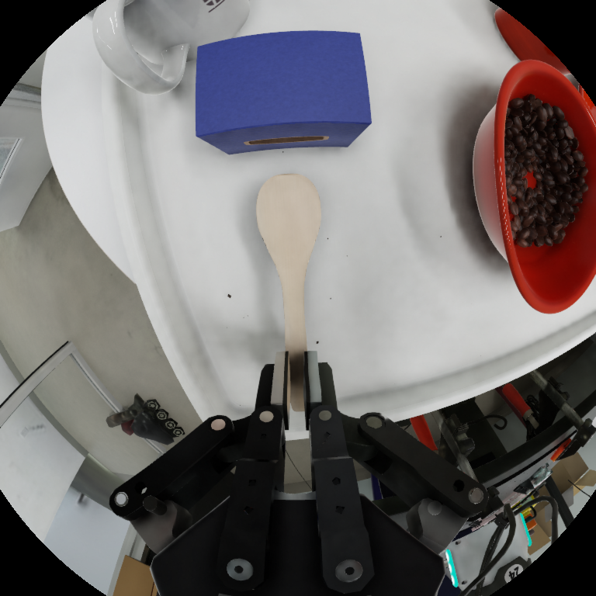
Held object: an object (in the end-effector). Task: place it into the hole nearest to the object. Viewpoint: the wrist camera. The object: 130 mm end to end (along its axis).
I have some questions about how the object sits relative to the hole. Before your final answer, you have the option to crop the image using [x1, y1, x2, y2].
[130, 30, 450, 350]
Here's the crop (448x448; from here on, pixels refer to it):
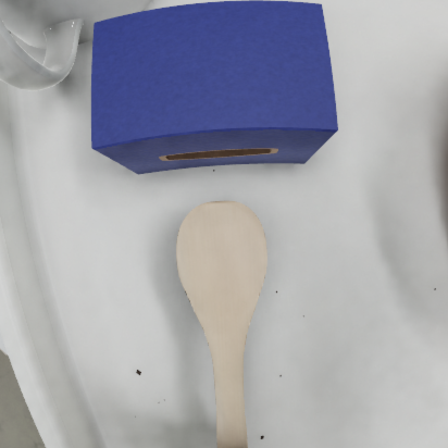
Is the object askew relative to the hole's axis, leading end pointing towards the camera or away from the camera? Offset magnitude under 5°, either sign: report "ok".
Away
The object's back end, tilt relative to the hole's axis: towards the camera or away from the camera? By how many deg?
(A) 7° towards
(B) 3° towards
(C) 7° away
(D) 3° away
A
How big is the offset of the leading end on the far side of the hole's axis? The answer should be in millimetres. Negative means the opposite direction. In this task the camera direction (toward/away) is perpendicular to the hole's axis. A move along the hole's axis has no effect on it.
-4.6
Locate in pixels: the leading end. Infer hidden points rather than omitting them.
[219, 201]
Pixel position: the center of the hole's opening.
[218, 154]
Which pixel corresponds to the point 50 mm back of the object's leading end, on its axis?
[227, 349]
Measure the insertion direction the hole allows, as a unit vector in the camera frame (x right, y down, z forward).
[-0.05, -0.92, -0.39]
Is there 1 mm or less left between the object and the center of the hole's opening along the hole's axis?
No
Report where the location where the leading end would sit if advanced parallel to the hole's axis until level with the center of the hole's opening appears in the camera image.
[216, 150]
